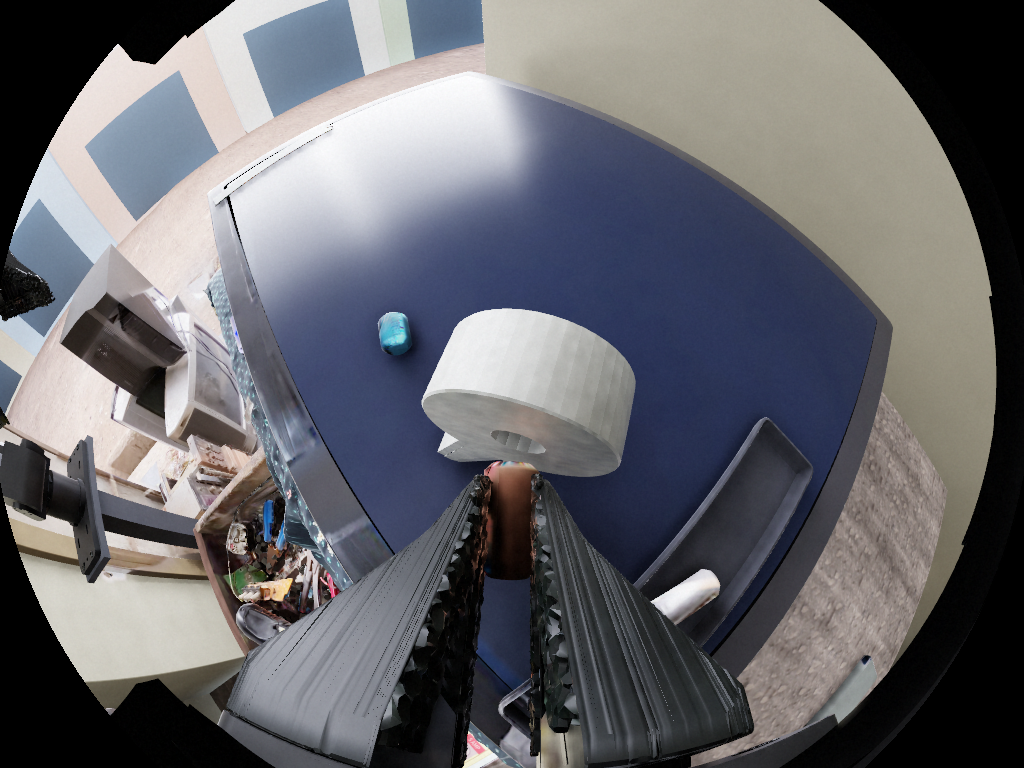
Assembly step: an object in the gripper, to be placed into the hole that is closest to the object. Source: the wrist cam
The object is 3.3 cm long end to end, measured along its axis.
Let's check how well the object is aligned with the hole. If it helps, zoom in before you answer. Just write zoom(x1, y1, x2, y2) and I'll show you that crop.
zoom(390, 400, 600, 610)
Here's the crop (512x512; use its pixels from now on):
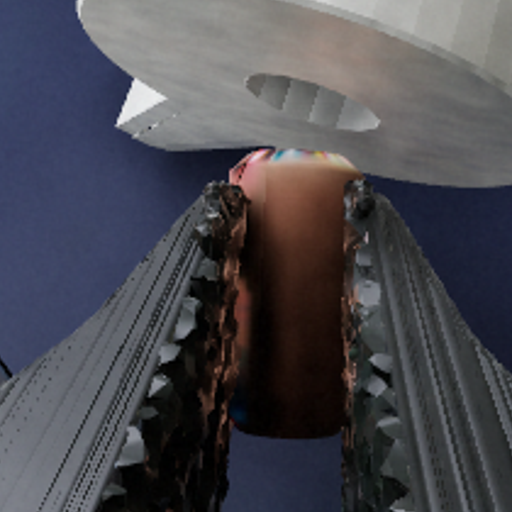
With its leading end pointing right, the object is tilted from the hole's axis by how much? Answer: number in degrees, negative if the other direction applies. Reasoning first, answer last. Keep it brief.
Leading end at [298, 156]
30 mm back along its center line: [287, 407]
If it were straight, that would be at [217, 395]
The difference has a component of 70.3 px right
At about 8.77 px/mm, that's 70.3 / 8.77 = 8.0 mm
Its rear end leans asin(8.0 / 30) = 15° that way, so its leading end points left
Final answer: -15
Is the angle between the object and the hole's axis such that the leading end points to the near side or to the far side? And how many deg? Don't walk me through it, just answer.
near side, 3°
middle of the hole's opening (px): [311, 103]
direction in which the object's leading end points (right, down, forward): [0.04, -0.93, 0.37]
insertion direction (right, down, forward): [0.30, -0.86, 0.41]
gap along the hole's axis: 7.2 mm
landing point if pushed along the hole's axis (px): [316, 101]
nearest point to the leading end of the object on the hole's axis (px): [293, 158]
